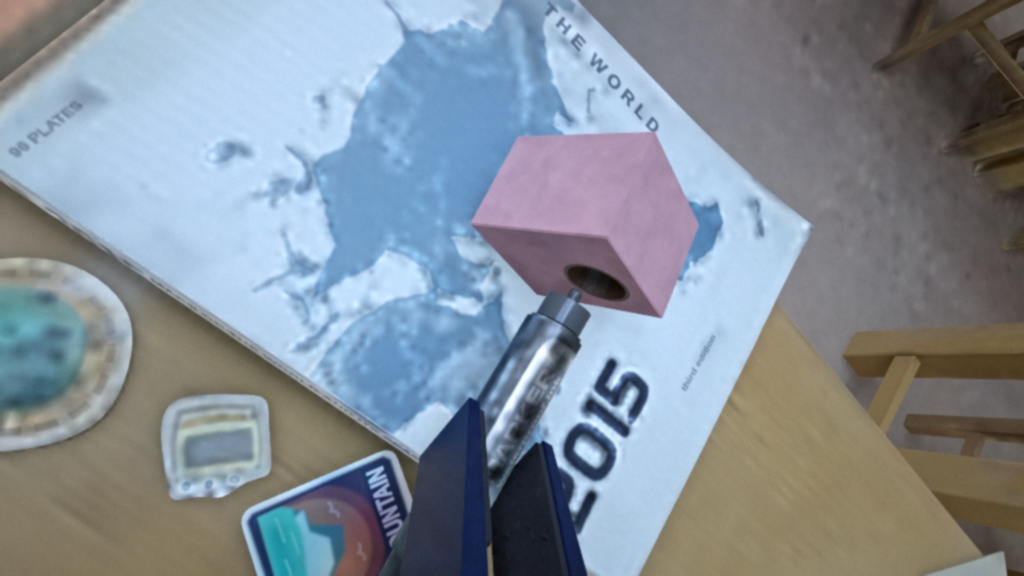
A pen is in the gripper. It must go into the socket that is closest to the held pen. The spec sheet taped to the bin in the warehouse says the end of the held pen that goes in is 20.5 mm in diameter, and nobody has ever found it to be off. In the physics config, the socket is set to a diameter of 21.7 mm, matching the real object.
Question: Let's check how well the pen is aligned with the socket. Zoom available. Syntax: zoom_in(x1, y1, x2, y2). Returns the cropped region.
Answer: zoom_in(360, 190, 730, 560)
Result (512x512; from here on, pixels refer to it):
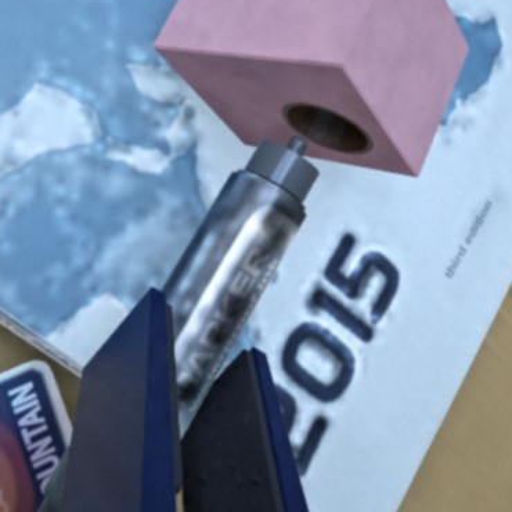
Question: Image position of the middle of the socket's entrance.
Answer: [326, 129]
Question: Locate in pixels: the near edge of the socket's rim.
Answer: [334, 113]
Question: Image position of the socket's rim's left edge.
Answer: [287, 111]
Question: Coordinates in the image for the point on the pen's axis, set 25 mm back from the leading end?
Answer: [249, 227]
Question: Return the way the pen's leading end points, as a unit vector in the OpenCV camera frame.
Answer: [0.51, -0.84, 0.17]
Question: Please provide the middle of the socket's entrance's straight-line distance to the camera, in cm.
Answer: 20.7 cm
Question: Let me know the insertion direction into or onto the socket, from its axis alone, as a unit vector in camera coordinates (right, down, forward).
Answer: [0.42, -0.85, 0.31]
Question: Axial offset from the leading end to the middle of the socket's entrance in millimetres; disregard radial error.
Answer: 8 mm
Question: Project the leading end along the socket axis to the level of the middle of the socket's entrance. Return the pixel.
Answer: [314, 108]
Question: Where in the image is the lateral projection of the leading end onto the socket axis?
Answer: [314, 156]
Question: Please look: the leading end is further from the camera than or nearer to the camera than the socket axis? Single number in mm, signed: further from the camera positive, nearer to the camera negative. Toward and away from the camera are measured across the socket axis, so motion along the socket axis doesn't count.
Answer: -9
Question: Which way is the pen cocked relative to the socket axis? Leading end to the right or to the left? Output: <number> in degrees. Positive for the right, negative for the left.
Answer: 6
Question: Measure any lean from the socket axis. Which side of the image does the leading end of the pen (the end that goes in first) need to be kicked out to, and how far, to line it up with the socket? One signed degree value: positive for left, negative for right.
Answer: 6°
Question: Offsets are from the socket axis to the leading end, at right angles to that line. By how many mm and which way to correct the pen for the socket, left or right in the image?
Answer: 5 mm right
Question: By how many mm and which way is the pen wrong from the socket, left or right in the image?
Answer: 5 mm left
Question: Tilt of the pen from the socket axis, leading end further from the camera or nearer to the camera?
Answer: nearer
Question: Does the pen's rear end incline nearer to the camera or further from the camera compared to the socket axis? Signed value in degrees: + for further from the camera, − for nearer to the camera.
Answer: 8
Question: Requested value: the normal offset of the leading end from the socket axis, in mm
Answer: 10
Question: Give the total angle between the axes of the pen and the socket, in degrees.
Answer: 10
